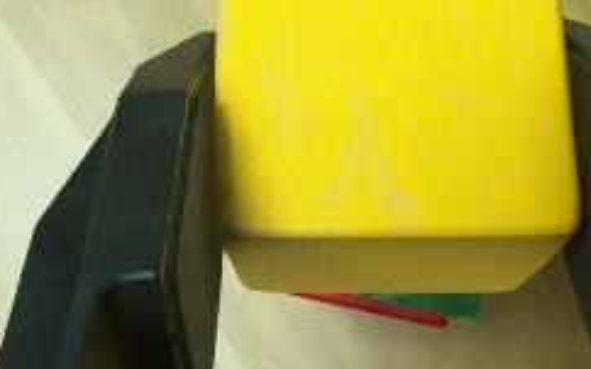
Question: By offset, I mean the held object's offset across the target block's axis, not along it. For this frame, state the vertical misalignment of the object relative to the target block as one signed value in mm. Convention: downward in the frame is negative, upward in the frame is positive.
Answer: +1 mm
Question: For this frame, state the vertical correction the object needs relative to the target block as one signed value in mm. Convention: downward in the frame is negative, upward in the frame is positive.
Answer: -1 mm
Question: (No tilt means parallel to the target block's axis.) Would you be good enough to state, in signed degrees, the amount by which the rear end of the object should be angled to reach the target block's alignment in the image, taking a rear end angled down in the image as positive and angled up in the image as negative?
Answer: +9°
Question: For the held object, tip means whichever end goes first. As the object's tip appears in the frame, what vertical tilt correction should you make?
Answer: Tip tilted up
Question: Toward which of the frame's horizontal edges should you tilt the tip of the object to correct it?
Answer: Toward the top edge
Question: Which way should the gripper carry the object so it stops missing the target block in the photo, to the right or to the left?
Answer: It should carry it to the right.
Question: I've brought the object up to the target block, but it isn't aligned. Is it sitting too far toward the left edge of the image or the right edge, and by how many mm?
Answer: The left edge, 5 mm
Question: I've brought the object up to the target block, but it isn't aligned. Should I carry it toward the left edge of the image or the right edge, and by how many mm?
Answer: The right edge, 5 mm
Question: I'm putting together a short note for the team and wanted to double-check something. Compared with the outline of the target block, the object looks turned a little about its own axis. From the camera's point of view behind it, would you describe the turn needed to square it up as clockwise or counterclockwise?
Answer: Clockwise
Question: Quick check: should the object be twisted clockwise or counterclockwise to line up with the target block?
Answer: clockwise
